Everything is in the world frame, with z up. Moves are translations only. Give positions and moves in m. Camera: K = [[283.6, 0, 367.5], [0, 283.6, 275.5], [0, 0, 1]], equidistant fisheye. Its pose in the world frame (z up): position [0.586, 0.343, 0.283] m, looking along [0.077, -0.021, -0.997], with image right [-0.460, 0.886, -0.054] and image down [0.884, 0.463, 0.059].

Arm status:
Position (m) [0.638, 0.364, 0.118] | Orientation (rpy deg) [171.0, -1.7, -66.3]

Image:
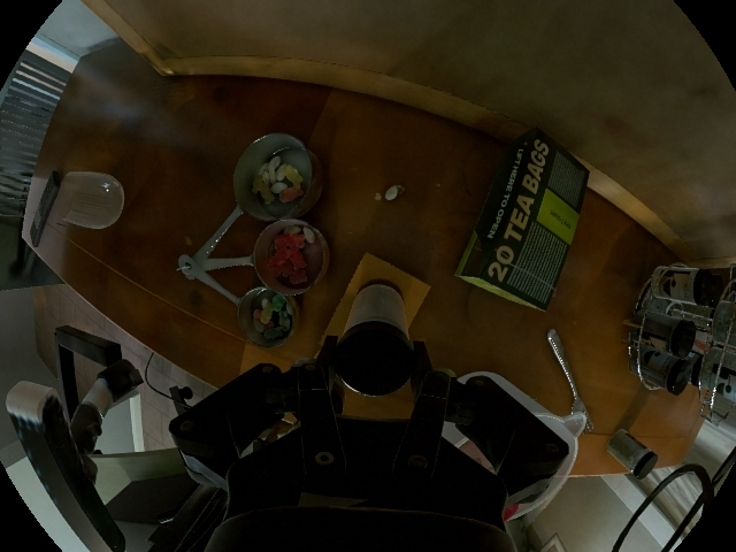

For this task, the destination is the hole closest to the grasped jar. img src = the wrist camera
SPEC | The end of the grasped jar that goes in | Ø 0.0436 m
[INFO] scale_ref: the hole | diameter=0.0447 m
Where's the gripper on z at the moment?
0.118 m
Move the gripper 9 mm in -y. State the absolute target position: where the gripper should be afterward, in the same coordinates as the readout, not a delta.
[0.638, 0.355, 0.118]
